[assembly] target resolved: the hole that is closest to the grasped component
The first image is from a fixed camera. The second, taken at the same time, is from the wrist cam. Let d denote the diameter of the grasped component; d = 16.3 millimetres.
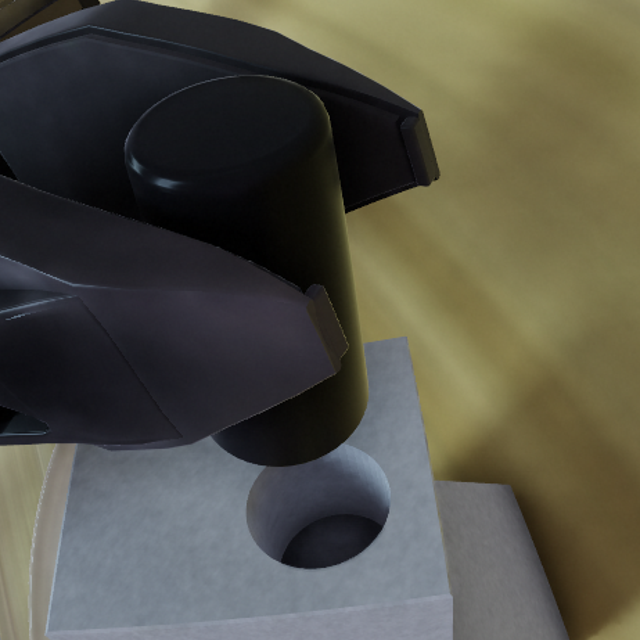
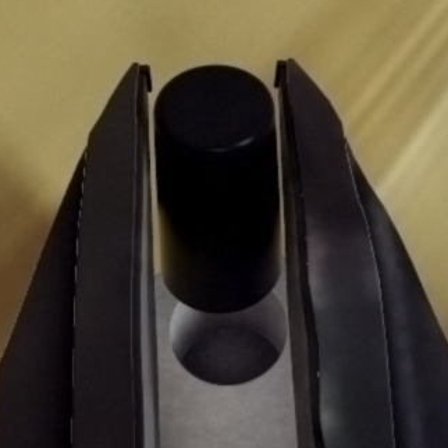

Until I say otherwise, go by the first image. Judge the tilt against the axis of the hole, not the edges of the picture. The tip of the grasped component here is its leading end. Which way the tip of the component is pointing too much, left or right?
It points too much to the left.

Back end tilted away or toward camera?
toward

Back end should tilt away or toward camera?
away
